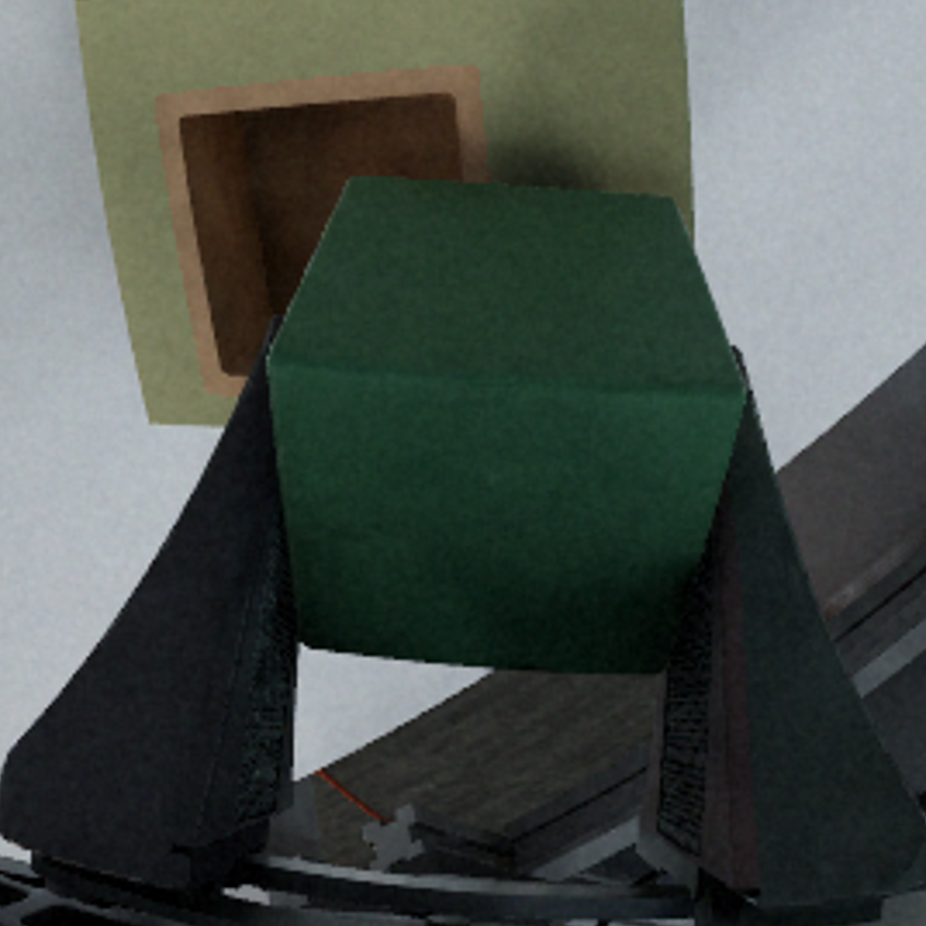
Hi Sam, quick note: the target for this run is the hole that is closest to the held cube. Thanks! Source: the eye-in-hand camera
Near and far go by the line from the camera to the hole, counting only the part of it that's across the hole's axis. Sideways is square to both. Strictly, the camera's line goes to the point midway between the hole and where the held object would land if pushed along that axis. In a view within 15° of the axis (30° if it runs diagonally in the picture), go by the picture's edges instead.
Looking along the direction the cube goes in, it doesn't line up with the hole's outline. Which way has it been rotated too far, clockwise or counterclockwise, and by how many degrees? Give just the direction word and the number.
clockwise 9
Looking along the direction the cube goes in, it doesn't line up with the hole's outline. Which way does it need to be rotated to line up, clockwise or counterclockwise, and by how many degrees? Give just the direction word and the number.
counterclockwise 9
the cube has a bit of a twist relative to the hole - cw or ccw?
cw
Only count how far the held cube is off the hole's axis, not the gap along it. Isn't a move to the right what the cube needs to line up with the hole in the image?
No
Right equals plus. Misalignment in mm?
32 mm
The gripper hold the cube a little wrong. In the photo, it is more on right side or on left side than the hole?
Right side
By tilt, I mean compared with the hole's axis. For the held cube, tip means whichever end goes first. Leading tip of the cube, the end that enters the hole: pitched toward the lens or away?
Toward the lens
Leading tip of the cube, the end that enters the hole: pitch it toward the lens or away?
Away
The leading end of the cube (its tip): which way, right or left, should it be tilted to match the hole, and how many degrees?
Right, 8°
